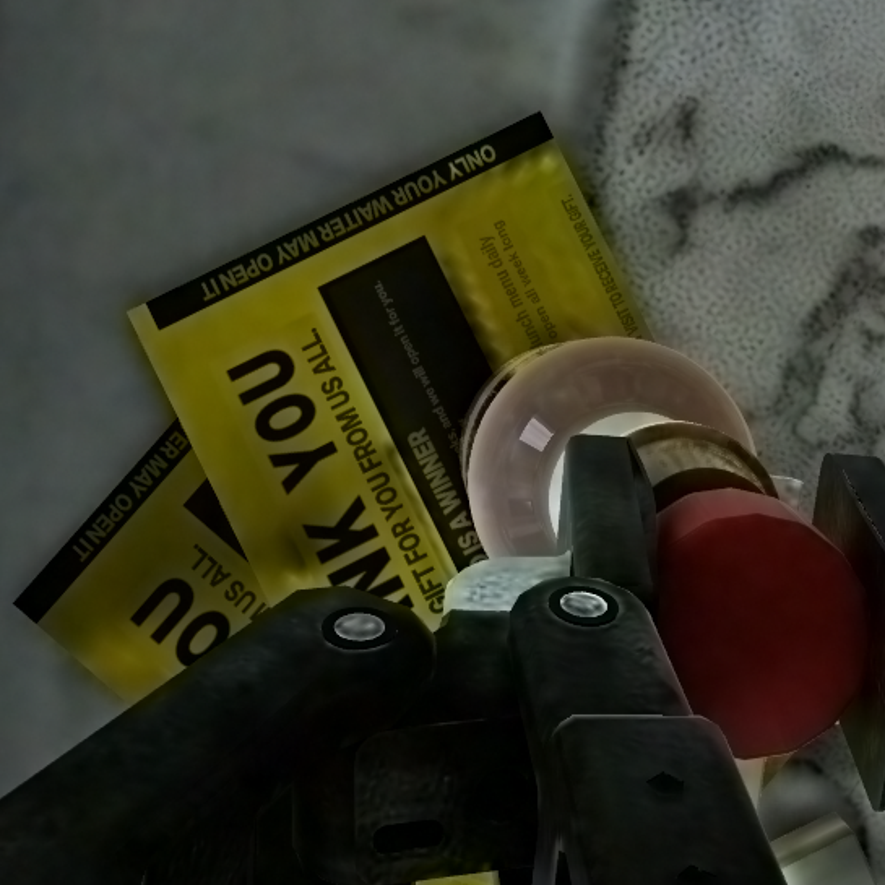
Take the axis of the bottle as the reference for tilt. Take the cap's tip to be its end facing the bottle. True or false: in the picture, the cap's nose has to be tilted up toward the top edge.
False

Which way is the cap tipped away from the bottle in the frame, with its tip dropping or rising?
rising

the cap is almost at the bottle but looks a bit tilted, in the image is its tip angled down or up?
its tip is angled up.

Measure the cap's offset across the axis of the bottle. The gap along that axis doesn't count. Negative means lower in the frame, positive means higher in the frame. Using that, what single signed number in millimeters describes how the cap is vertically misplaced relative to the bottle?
-4 mm

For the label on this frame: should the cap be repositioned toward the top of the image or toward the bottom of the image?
Top

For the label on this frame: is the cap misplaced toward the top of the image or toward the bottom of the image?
Bottom

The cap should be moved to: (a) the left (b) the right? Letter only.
a

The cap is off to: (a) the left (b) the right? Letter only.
b
